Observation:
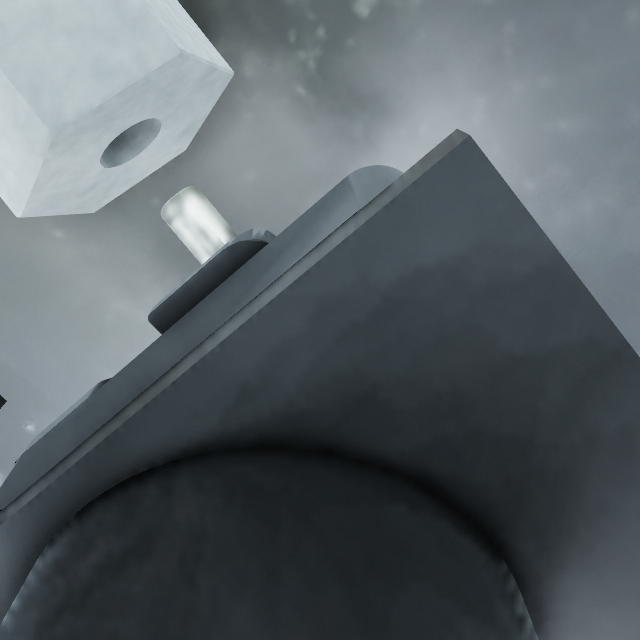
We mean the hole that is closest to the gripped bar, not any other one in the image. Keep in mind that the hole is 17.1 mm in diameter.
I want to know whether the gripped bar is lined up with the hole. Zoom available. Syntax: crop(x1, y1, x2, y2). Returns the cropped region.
crop(20, 60, 230, 270)
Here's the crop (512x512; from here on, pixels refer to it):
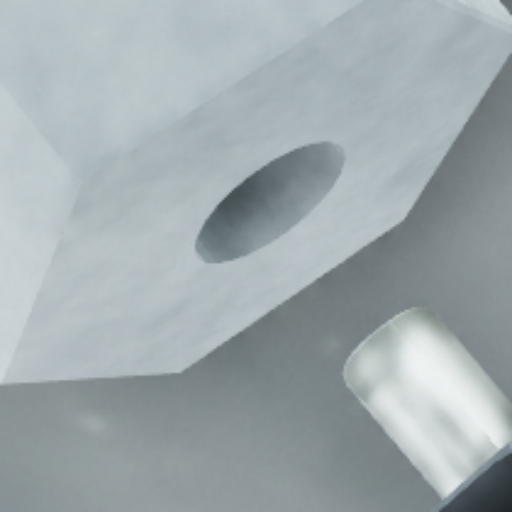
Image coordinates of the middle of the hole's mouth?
(271, 203)
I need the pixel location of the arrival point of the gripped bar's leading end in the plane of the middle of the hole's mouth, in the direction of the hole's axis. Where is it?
(286, 216)
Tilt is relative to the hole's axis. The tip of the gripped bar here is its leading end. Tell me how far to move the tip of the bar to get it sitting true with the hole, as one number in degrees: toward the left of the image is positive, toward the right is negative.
-2°
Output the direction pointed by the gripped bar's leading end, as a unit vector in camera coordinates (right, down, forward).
[-0.64, -0.77, -0.06]
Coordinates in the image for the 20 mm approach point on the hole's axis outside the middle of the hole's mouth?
(402, 369)
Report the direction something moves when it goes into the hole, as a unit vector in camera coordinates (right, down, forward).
[-0.62, -0.78, 0.01]
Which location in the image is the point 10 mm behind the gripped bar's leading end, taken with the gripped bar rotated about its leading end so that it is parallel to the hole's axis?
(445, 417)
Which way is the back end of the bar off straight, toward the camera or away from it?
Away from the camera, by 4°.
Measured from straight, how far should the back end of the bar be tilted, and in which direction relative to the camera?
4°, toward the camera
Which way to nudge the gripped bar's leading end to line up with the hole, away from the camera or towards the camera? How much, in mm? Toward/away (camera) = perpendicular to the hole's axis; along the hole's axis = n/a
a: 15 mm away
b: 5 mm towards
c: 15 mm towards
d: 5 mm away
b
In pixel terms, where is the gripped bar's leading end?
(381, 337)
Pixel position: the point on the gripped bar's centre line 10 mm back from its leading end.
(448, 416)
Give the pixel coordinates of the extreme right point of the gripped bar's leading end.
(426, 301)
